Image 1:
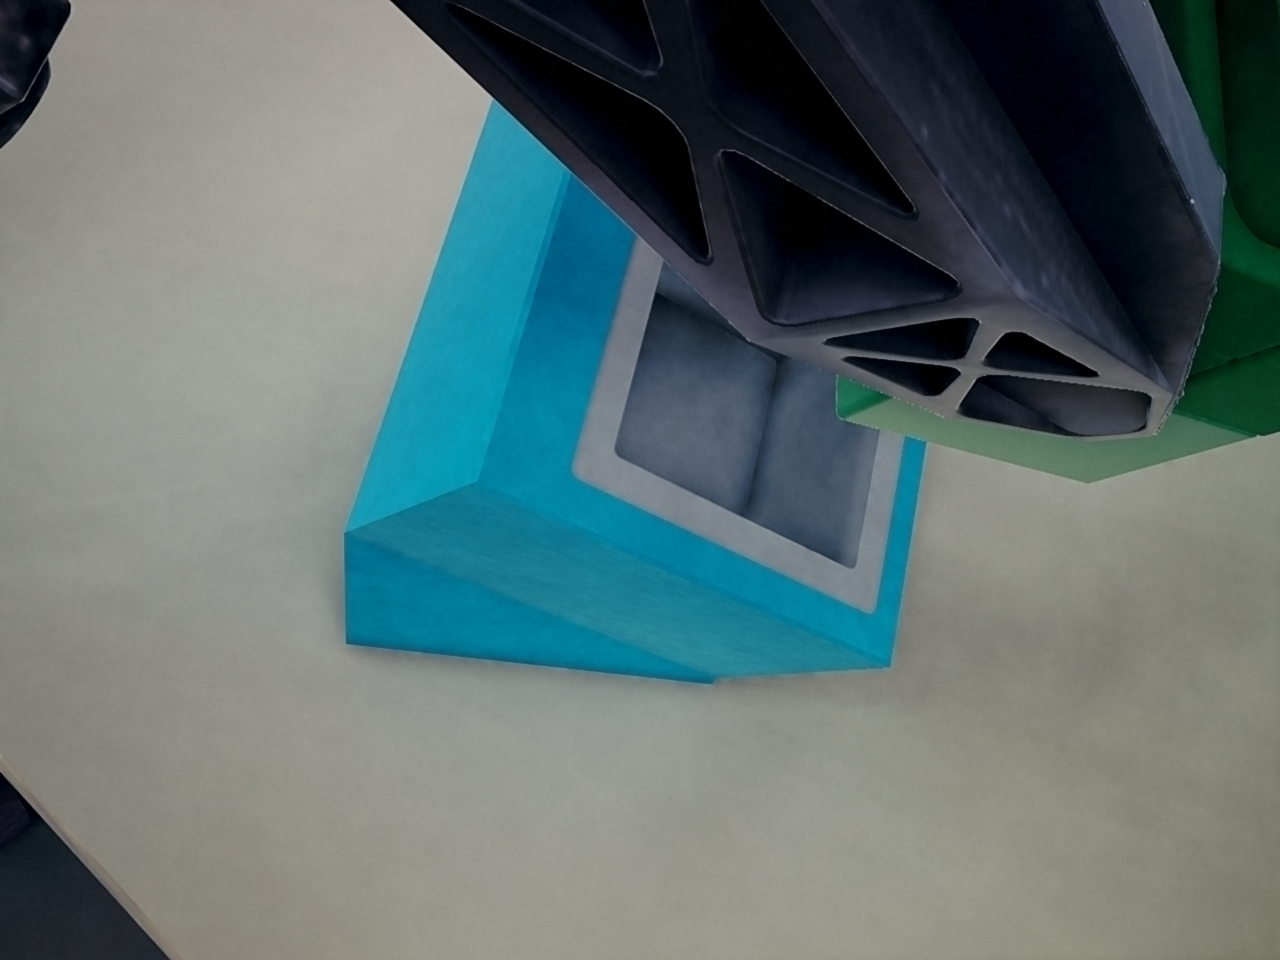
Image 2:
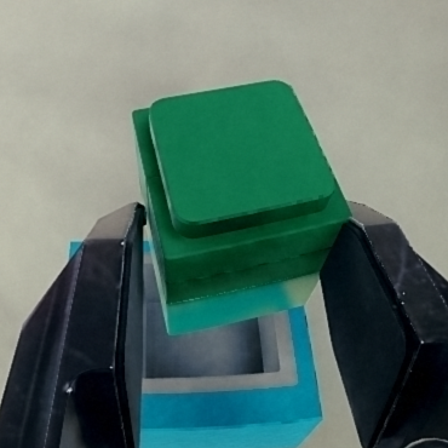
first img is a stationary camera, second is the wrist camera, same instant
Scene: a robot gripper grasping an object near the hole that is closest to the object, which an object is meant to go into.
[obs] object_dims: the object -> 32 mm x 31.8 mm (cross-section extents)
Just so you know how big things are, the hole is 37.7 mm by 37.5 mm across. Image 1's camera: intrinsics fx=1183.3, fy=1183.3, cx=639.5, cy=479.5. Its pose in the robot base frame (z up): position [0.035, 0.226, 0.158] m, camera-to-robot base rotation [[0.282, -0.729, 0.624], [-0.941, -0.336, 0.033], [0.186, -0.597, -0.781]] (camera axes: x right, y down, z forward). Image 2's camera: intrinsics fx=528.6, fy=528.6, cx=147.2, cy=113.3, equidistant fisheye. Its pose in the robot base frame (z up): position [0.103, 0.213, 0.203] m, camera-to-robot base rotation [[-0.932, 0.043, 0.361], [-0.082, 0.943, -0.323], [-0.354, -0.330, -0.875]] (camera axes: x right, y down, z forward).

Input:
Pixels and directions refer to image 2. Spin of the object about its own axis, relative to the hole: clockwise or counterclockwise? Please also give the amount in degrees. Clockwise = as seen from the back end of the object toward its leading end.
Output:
counterclockwise, 10°
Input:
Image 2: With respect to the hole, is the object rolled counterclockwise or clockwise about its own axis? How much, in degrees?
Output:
counterclockwise, 10°
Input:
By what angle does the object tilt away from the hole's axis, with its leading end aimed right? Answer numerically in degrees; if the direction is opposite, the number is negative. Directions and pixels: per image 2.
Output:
-1
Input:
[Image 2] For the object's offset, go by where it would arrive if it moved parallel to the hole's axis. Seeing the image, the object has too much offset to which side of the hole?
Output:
The right
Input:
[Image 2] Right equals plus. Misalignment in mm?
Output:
2.1 mm
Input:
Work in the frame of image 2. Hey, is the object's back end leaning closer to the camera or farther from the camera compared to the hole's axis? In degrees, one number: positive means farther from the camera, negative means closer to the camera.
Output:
-7
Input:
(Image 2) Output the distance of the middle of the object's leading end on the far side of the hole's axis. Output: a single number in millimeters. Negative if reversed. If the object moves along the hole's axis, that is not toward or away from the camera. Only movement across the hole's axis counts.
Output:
-1.6
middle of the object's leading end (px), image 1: (969, 302)
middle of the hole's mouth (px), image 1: (771, 376)
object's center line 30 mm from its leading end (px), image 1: (1239, 165)
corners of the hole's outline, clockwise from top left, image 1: (685, 175), (901, 312), (855, 571), (612, 455)
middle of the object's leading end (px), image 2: (222, 259)
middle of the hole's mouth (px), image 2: (207, 316)
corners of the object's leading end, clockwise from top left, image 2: (143, 214), (267, 190), (307, 304), (168, 336)
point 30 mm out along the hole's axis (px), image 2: (213, 260)
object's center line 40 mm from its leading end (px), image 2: (237, 155)
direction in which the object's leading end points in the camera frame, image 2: [0.05, 0.66, 0.75]
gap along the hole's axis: 33.4 mm
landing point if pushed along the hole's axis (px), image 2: (214, 321)
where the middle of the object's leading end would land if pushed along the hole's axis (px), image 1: (756, 382)
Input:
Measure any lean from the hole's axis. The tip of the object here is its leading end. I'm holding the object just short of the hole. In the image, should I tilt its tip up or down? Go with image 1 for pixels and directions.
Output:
Up
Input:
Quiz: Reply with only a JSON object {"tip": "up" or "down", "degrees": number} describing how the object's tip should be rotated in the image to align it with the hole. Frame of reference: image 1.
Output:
{"tip": "up", "degrees": 5}
